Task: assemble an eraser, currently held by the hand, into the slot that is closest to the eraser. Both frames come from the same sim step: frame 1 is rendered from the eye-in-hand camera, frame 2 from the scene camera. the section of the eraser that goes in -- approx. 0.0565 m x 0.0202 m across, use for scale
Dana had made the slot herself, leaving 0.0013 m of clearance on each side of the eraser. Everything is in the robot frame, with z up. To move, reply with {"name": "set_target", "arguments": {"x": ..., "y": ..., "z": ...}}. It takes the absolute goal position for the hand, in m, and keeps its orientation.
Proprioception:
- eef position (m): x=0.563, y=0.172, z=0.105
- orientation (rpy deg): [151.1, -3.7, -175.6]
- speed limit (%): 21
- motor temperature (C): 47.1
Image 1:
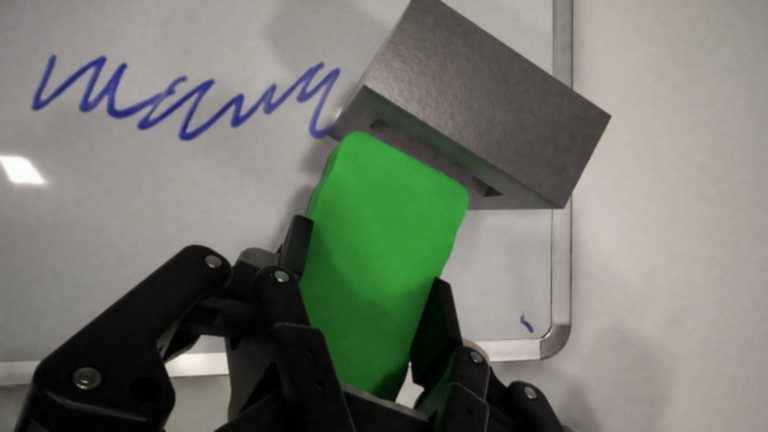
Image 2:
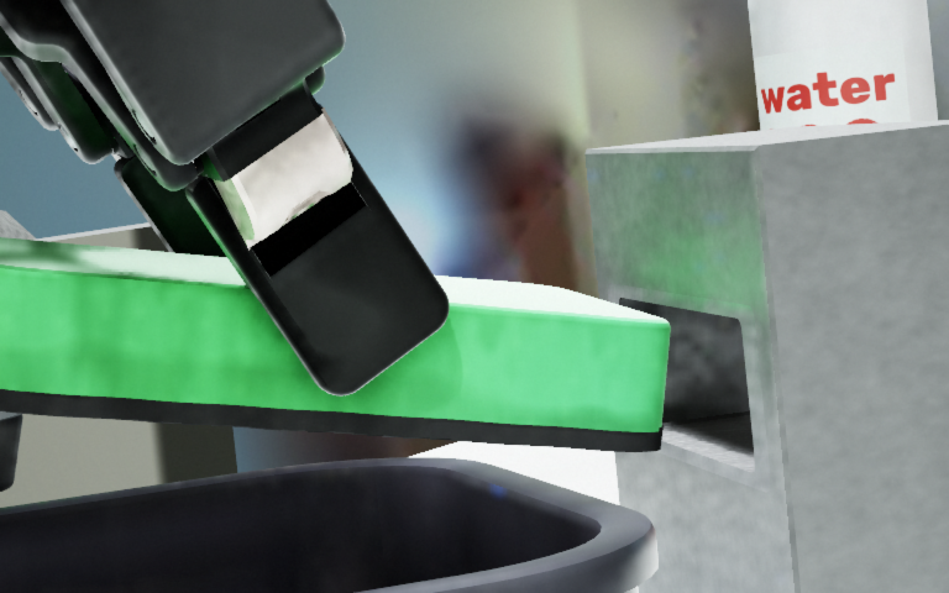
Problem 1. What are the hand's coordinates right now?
x=0.563, y=0.172, z=0.105
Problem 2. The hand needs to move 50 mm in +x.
{"name": "set_target", "arguments": {"x": 0.613, "y": 0.172, "z": 0.105}}
